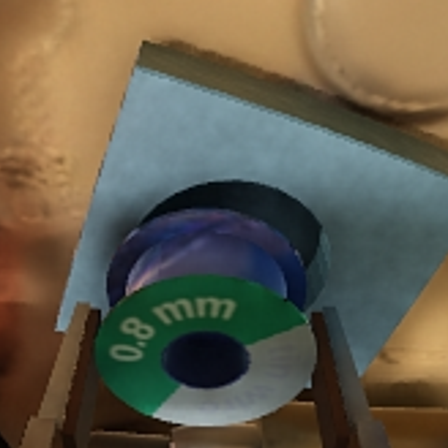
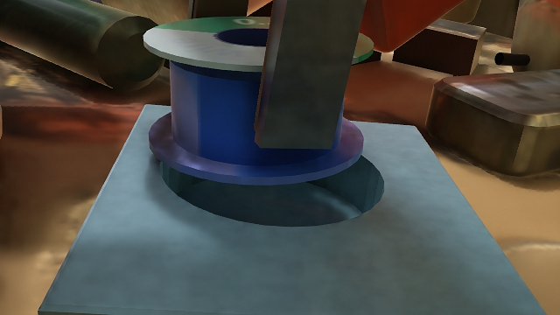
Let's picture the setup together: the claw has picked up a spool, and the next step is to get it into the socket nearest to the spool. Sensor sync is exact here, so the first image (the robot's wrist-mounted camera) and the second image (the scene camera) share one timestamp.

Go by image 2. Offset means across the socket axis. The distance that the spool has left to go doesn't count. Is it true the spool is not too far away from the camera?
No

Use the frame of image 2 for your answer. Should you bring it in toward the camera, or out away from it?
In toward the camera

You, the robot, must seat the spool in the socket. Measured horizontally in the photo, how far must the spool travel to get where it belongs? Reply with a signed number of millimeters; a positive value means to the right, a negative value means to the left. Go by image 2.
+5.1 mm

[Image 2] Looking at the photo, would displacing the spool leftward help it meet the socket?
No

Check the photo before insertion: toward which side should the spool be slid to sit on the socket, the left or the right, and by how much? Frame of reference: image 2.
The right, 5.1 mm

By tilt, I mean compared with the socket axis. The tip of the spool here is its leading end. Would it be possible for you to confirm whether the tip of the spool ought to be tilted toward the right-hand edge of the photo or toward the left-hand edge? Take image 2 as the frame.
It ought to be tilted toward the left-hand edge.
